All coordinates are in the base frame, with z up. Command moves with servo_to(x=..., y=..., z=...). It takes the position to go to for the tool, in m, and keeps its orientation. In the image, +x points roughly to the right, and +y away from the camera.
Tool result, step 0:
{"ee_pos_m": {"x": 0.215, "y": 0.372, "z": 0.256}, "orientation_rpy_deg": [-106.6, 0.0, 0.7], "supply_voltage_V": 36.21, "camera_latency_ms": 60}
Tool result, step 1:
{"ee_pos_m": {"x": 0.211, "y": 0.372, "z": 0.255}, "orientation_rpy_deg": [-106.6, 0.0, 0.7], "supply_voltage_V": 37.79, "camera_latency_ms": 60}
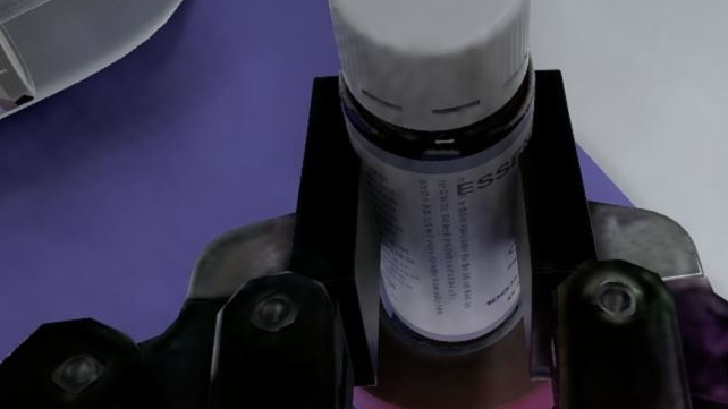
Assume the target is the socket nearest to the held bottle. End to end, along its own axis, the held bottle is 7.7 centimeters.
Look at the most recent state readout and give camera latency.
60 ms
